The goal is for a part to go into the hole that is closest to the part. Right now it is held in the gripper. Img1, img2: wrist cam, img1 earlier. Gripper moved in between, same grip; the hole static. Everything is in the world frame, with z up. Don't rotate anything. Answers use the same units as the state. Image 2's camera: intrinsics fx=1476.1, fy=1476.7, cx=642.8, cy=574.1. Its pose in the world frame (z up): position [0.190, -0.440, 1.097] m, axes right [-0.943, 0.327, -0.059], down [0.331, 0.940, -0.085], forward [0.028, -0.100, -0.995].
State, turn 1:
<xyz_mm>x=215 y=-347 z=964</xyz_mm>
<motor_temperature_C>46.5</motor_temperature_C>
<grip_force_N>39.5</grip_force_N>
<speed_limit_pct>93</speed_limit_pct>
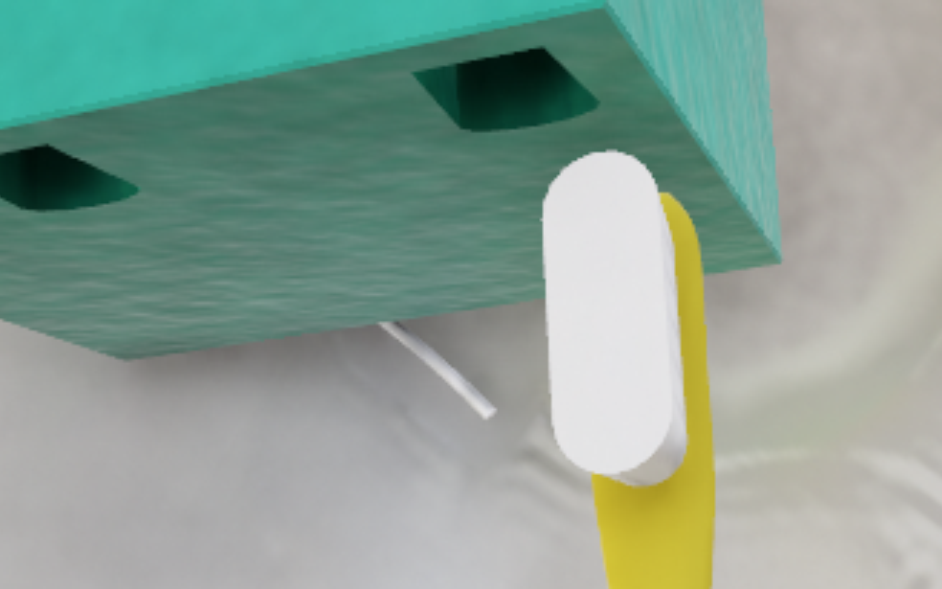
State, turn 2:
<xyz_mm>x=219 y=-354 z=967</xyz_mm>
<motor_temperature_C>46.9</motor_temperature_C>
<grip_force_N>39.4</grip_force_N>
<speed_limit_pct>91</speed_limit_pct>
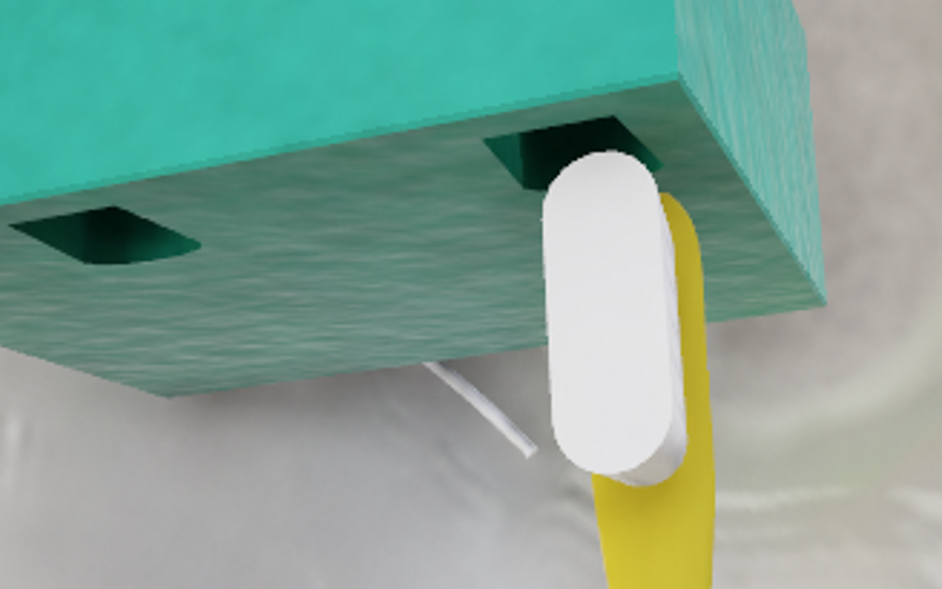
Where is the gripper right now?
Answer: x=219 y=-354 z=967
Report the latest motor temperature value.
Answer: 46.9 C
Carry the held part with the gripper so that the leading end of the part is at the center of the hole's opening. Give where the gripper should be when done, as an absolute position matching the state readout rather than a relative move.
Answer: x=222 y=-358 z=966
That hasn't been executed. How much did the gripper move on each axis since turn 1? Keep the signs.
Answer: x=4 y=-7 z=3
